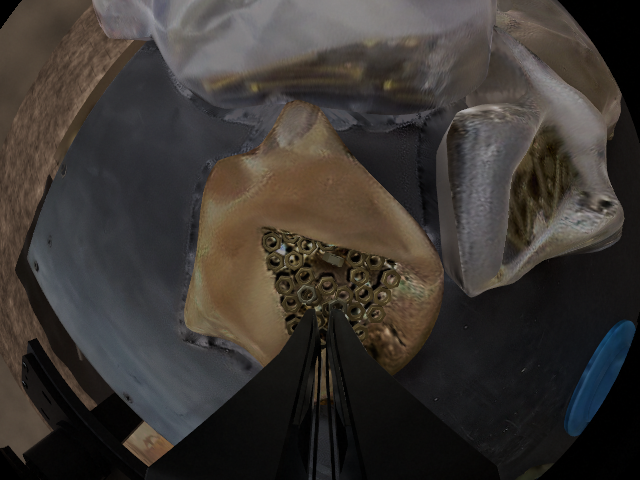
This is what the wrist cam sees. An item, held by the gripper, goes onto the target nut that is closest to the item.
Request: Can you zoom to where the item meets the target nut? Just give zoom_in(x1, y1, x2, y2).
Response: zoom_in(280, 280, 380, 380)
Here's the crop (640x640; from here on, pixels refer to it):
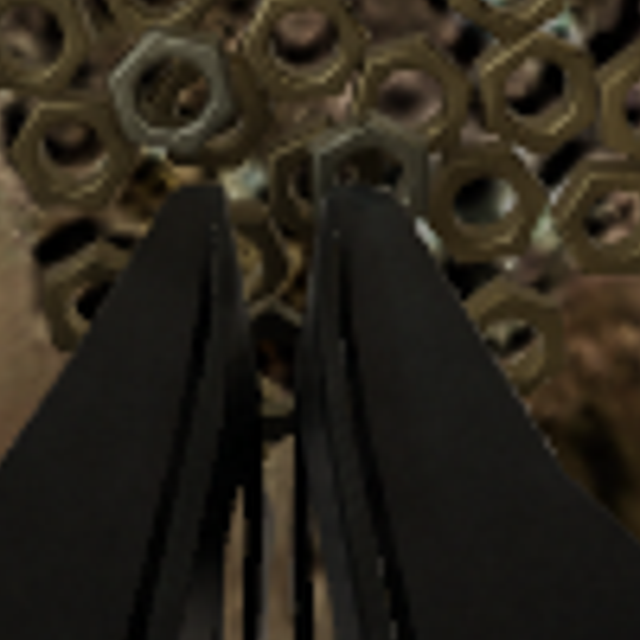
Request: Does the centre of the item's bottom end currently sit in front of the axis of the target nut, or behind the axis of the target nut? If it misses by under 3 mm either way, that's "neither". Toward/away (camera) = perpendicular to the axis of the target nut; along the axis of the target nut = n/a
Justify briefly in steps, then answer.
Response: Leading end at (269, 363), target nut at (227, 266)
Gap along the axis ≈ 12.2 mm
Pushed straight on, it lands at (271, 297)
Its miss has a component of 28.2 px away from the viewer
Scale that way ≈ 13.17 px/mm
Offset = 28.2 / 13.17 = 2.1 mm
Final answer: neither
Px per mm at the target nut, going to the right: 14.3
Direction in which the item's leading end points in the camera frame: [0.01, 0.10, 0.99]
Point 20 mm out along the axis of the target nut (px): (215, 377)
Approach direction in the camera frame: [0.02, -0.03, 1.00]
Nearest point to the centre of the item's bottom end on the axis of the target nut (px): (220, 330)
